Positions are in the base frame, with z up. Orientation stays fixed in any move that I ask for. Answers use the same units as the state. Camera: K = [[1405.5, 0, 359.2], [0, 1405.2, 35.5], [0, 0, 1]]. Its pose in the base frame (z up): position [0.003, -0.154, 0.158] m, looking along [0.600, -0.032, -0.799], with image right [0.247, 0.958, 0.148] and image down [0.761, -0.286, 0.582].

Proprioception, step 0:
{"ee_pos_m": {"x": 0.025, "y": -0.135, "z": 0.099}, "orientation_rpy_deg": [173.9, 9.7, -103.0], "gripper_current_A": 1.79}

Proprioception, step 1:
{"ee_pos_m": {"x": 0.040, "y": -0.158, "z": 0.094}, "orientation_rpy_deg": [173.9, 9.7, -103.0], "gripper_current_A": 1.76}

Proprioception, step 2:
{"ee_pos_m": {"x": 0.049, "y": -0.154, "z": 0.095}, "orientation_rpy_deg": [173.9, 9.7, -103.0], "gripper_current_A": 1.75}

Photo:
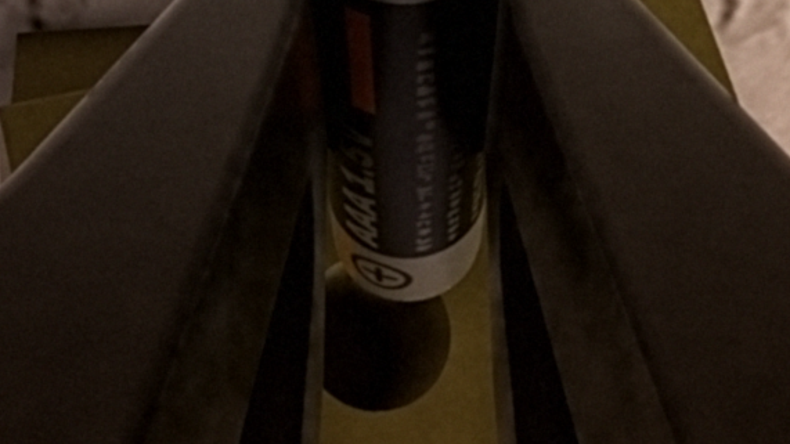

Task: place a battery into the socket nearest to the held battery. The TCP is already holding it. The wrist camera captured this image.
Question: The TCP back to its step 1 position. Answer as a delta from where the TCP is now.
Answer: {"x": -0.009, "y": -0.004, "z": -0.001}

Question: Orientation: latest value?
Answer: [173.9, 9.7, -103.0]

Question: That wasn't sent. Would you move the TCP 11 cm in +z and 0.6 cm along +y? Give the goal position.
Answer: {"x": 0.049, "y": -0.148, "z": 0.205}

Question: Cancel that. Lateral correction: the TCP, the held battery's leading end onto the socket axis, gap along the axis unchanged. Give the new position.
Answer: {"x": 0.052, "y": -0.152, "z": 0.098}
